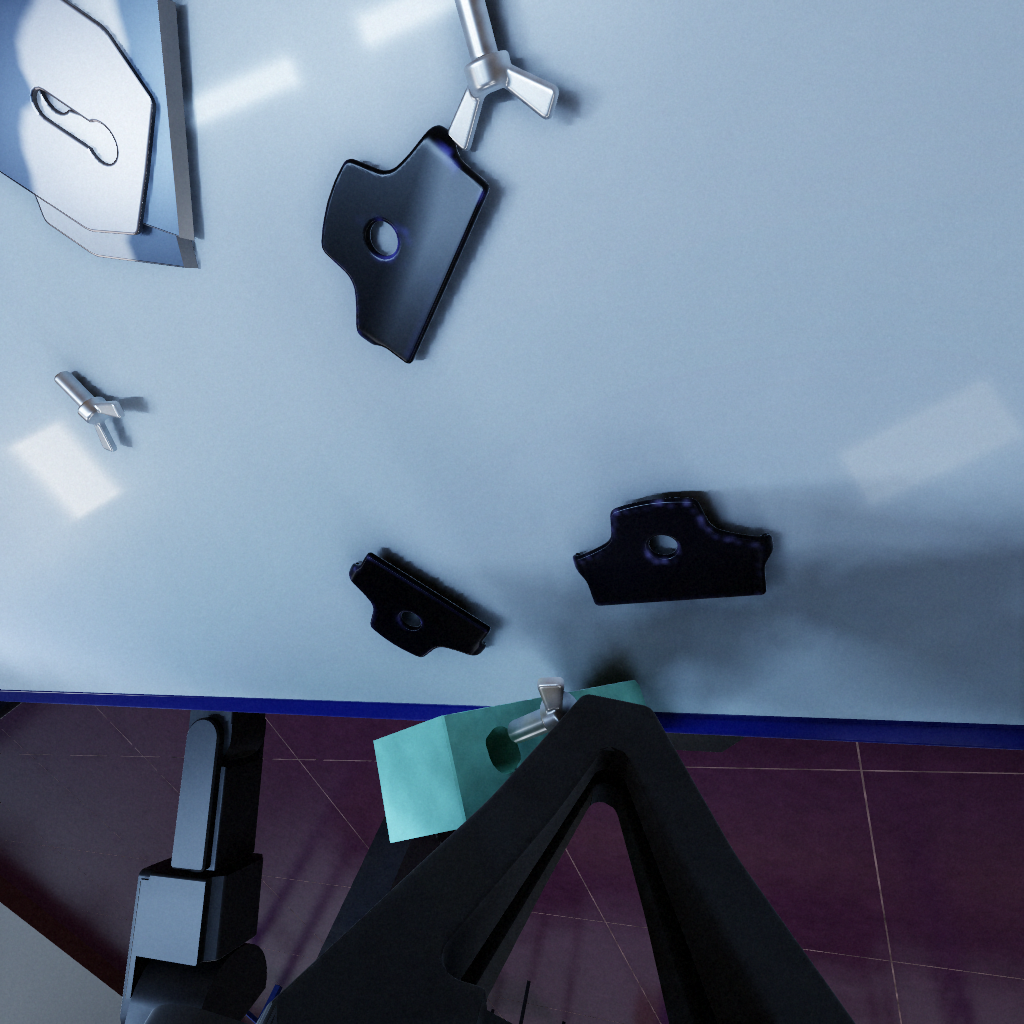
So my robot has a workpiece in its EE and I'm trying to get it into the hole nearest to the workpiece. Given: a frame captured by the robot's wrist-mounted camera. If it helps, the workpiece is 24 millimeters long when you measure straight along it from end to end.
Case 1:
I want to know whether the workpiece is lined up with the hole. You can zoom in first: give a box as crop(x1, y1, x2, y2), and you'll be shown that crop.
crop(430, 630, 660, 860)
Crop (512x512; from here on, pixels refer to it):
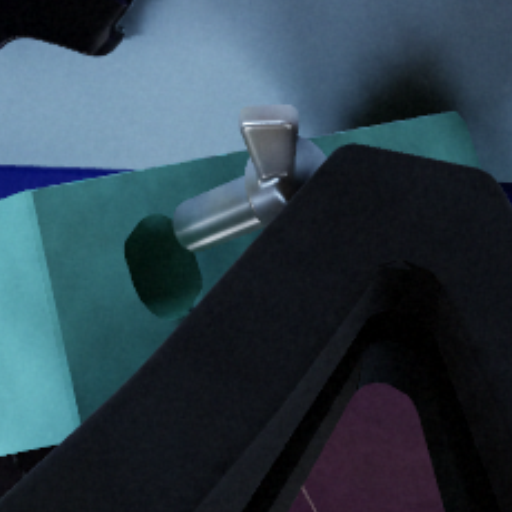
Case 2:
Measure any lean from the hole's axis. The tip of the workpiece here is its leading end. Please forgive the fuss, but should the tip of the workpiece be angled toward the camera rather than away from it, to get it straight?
Yes
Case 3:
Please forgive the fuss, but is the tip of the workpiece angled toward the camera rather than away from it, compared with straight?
No
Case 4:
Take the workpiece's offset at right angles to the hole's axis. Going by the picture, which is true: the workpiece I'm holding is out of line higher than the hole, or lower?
higher
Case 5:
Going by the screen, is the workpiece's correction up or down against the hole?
The correction is down on the screen.
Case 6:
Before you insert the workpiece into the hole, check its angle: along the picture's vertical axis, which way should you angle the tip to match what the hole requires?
Up
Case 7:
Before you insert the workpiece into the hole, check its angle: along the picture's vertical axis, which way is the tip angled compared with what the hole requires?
Down
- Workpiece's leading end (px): (188, 228)
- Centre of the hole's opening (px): (163, 265)
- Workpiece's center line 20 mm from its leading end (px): (337, 166)
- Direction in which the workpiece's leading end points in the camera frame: [-0.66, 0.49, 0.57]
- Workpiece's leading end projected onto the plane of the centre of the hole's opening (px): (154, 239)
